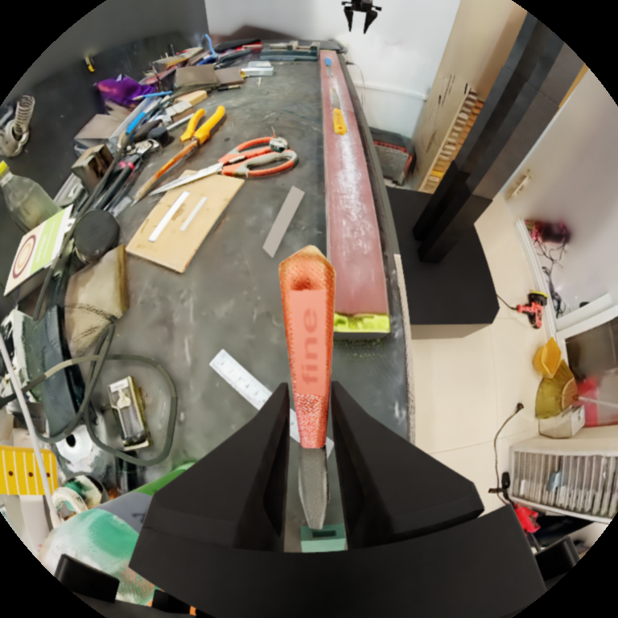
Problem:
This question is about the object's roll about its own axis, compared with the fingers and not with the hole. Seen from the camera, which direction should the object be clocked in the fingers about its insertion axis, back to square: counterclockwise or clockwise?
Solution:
counterclockwise
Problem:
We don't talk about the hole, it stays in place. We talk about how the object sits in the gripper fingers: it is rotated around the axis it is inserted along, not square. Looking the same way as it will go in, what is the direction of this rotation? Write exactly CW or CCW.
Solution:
CW
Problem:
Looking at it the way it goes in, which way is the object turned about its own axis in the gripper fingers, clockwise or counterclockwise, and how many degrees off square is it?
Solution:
12.0° clockwise
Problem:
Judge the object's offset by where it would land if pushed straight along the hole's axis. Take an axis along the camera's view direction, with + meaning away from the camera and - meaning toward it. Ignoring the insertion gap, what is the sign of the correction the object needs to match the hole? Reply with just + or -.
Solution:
-
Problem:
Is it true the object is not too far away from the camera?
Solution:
No
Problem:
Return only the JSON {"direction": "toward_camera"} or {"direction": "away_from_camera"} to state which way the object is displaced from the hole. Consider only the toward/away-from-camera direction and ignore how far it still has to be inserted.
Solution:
{"direction": "away_from_camera"}
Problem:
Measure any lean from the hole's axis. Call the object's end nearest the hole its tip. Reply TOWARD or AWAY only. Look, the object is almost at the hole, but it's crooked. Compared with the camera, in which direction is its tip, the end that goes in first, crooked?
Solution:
AWAY
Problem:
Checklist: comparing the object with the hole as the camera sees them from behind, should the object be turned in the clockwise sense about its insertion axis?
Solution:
No
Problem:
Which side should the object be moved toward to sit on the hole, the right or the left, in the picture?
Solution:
right
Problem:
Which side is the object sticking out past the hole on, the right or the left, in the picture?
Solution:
left
